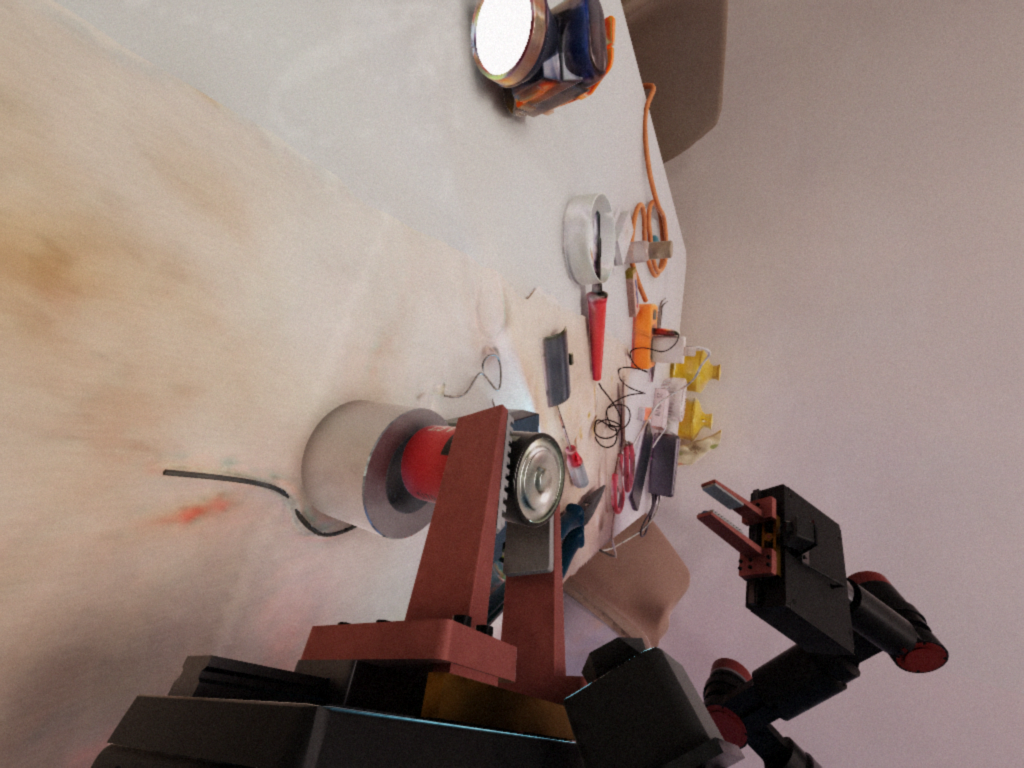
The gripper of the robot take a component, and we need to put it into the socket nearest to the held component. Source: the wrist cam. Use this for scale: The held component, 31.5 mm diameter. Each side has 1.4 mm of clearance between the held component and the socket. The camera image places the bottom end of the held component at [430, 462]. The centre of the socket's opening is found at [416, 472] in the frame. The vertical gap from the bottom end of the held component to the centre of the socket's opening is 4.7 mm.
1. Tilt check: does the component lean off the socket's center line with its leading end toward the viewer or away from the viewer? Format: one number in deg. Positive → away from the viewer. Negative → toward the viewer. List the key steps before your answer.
If it were straight, the component would be seen about 51° from end-on
It's seen about 41° from end-on
Its back end leans 51 - 41 = 10° toward the viewer, so its leading end points away from the viewer
Answer: 10
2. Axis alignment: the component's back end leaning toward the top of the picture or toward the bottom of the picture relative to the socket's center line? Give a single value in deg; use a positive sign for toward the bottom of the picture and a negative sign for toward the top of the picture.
-2
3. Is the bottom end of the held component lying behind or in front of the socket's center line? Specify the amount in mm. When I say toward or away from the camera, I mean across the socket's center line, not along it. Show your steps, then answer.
Leading end at [430, 462], socket at [416, 472]
Gap along the axis ≈ 4.7 mm
Pushed straight in, it lands at [422, 460]
Its miss has a component of 2.5 px away from the viewer
Scale that way ≈ 1.53 px/mm
Offset = 2.5 / 1.53 = 1.6 mm
Answer: 1.6 mm behind
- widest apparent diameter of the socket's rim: 83 px
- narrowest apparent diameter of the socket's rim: 53 px
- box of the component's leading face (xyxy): [400, 425, 457, 499]
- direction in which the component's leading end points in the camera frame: [-0.79, 0.02, 0.62]
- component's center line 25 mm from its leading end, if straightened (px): [478, 473]
